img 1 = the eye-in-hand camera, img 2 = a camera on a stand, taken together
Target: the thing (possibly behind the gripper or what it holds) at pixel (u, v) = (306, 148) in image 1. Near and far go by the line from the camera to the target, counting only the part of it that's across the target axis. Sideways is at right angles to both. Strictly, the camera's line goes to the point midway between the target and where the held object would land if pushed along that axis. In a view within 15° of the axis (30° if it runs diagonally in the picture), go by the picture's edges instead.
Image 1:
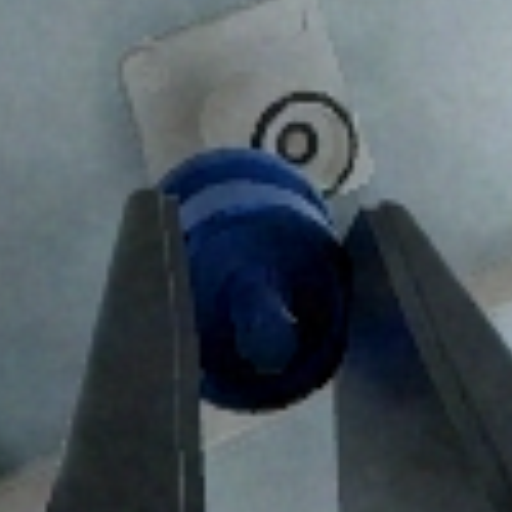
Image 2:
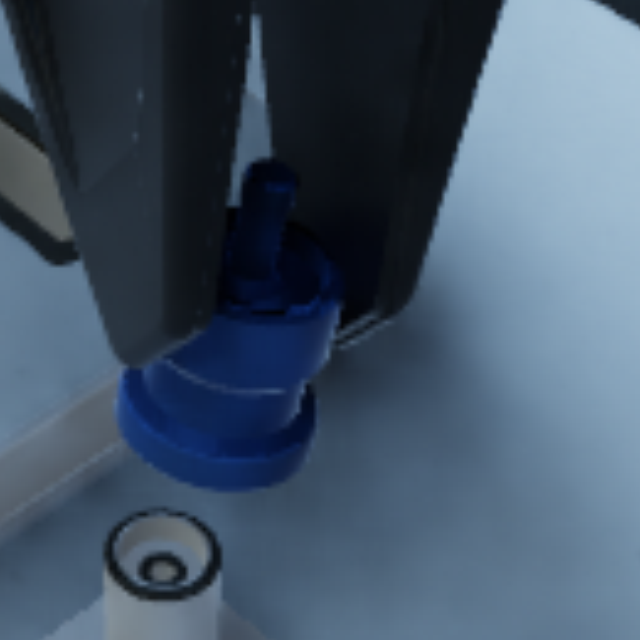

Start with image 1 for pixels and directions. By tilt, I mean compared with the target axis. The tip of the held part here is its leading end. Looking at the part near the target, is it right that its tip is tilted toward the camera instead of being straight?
No
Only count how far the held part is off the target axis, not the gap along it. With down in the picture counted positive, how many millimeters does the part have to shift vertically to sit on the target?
-9 mm
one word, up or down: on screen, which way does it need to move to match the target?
up
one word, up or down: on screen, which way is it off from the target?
down
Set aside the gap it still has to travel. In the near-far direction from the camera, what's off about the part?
It's too near the camera.
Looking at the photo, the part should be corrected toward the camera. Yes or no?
No
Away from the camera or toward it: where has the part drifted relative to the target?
Toward it
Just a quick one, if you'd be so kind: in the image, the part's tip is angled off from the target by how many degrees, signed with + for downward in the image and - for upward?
-7.7°
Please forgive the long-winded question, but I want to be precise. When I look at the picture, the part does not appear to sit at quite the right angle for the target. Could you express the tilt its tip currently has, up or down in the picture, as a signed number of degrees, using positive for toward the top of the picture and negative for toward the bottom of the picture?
+7.7°
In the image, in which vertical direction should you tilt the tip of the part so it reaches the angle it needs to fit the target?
Down
